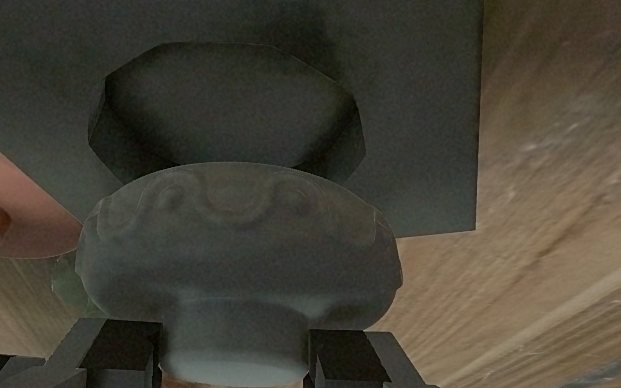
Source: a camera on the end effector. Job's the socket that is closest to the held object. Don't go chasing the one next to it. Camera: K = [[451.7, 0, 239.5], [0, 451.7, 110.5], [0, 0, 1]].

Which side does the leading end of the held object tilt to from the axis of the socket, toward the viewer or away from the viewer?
toward
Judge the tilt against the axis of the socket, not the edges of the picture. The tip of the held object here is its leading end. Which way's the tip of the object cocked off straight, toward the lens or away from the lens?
Toward
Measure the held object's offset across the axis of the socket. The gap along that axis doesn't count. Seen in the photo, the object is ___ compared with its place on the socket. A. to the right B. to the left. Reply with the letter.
A
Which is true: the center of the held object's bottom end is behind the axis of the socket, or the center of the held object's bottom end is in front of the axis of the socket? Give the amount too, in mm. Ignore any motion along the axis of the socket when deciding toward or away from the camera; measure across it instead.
behind, 1 mm
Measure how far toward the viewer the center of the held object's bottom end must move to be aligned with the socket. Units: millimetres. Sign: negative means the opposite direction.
1
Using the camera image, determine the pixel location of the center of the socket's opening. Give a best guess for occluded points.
(224, 149)
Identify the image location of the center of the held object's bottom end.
(240, 229)
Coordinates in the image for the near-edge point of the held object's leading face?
(250, 155)
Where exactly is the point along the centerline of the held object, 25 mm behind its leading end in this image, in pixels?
(233, 363)
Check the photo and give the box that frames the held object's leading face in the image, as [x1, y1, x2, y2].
[106, 154, 375, 276]
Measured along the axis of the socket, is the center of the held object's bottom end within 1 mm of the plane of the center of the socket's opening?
no
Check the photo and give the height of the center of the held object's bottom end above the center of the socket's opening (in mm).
20 mm
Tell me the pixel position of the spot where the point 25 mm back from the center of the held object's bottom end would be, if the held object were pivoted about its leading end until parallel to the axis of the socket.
(231, 360)
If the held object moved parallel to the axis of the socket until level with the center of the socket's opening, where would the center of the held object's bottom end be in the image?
(245, 152)
